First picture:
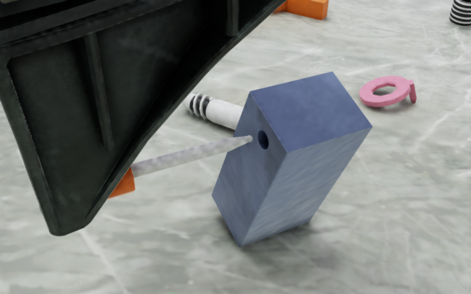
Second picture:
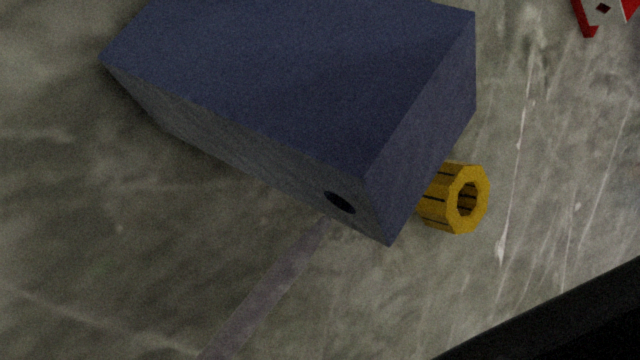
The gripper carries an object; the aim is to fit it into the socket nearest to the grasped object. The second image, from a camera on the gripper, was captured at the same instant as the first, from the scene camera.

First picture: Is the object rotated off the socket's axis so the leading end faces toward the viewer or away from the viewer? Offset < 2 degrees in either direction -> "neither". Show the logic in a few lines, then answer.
If it were straight, the object would be seen about 63° from end-on
It's seen about 67° from end-on
Its tail end leans 67 - 63 = 4° away from the viewer, so its leading end points toward the viewer
So: toward

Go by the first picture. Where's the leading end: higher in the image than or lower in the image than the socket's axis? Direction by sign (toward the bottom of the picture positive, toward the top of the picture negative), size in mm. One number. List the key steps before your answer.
Leading end at (252, 137), socket at (263, 139)
Gap along the axis ≈ 4.1 mm
Pushed straight in, it lands at (261, 135)
Its miss has a component of 4.8 px toward the top of the picture
Scale that way ≈ 2.63 px/mm
Offset = 4.8 / 2.63 = 1.8 mm
So: -1.8
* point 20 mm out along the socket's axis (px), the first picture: (216, 153)
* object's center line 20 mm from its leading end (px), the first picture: (203, 151)
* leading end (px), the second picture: (329, 217)
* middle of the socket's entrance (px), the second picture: (339, 202)
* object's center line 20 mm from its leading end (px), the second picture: (262, 299)
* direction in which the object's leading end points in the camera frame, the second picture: [0.62, -0.73, 0.29]
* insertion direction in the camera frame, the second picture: [0.55, -0.78, 0.29]
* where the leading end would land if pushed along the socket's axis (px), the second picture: (340, 200)
